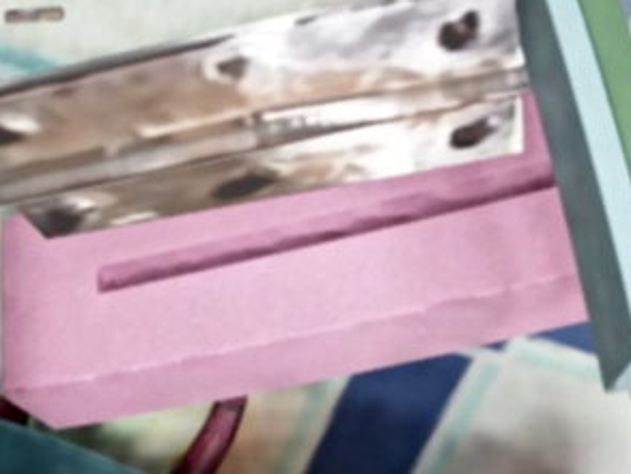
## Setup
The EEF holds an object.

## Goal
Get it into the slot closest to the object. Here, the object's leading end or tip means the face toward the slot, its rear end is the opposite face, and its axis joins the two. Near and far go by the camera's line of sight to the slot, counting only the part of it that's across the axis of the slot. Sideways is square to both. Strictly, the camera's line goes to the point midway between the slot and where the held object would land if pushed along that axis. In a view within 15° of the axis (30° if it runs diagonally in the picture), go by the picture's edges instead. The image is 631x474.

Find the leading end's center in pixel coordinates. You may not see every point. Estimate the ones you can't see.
(279, 194)

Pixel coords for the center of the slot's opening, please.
(319, 229)

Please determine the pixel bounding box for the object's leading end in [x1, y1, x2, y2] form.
[45, 150, 522, 236]

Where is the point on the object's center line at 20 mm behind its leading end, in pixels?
(255, 122)

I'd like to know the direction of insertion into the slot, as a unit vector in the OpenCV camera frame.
[0.32, 0.49, 0.82]

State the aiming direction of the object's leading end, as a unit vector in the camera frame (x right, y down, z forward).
[0.21, 0.49, 0.85]

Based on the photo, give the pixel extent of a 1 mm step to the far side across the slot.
5.7

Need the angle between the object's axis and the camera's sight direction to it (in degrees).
29

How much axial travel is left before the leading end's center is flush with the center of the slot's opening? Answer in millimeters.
14.8 mm

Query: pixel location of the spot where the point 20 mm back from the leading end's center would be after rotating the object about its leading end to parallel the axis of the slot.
(239, 123)

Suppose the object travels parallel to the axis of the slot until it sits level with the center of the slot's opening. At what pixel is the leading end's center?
(304, 238)

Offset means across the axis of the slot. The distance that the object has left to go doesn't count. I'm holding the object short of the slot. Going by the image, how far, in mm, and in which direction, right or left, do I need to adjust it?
2.7 mm, right

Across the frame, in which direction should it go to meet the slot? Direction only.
right

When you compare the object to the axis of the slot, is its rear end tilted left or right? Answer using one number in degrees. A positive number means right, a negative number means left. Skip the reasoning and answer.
5

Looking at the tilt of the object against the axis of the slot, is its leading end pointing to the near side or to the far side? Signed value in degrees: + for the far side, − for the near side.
3

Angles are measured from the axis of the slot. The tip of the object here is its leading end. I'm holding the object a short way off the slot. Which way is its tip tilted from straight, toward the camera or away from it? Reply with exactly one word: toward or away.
away
